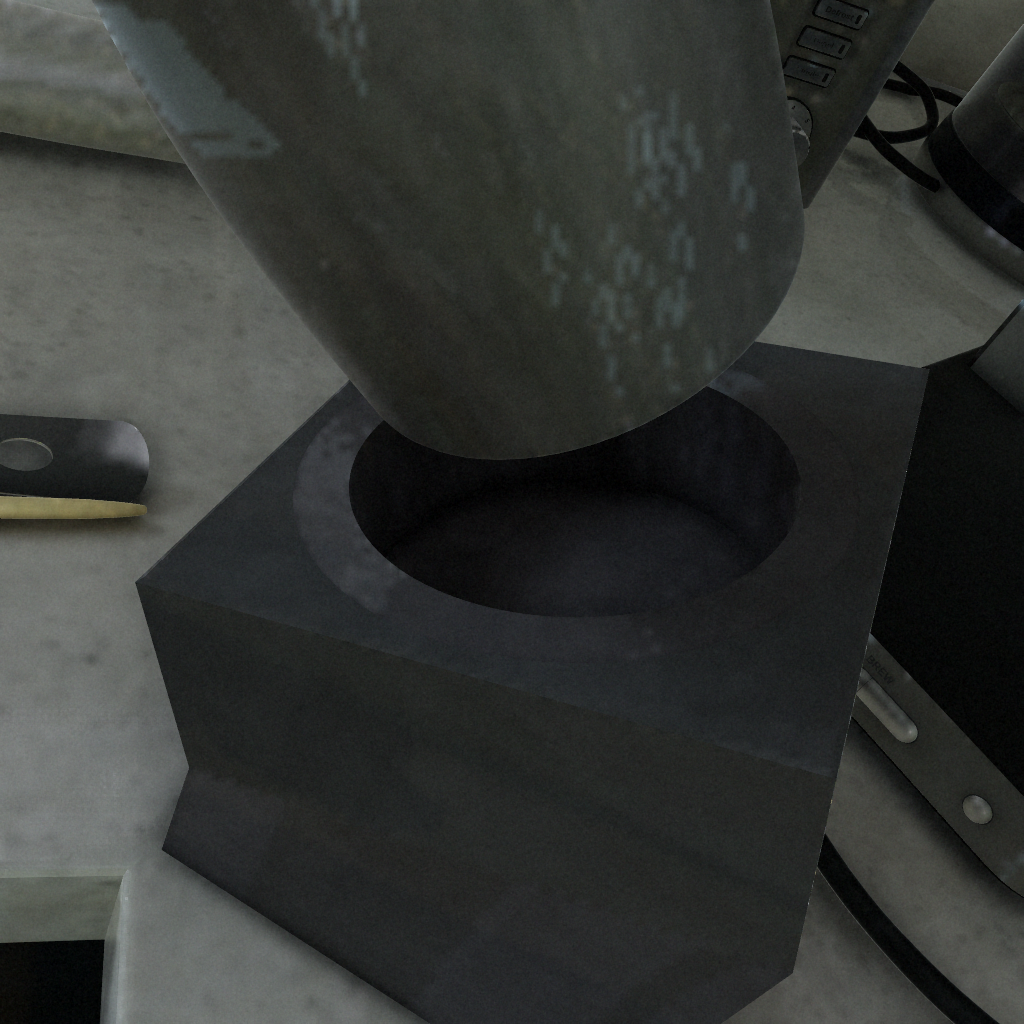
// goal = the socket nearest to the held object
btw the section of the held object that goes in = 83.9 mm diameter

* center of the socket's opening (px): (572, 468)
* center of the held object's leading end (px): (574, 292)
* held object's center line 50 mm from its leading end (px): (455, 30)
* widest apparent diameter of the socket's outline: 451 px
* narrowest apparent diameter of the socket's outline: 255 px
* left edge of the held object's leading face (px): (376, 350)
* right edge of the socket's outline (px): (798, 470)
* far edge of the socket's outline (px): (573, 361)
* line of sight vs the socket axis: 56°
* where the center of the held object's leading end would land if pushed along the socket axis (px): (572, 466)

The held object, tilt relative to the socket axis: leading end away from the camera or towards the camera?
away

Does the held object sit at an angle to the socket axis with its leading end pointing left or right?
right

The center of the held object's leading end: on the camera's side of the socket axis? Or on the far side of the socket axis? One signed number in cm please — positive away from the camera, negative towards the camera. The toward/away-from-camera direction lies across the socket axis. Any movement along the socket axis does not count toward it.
0.07

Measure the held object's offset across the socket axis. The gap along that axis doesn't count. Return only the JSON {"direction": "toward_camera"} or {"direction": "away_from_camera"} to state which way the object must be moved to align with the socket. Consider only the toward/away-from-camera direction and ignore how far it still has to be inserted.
{"direction": "toward_camera"}
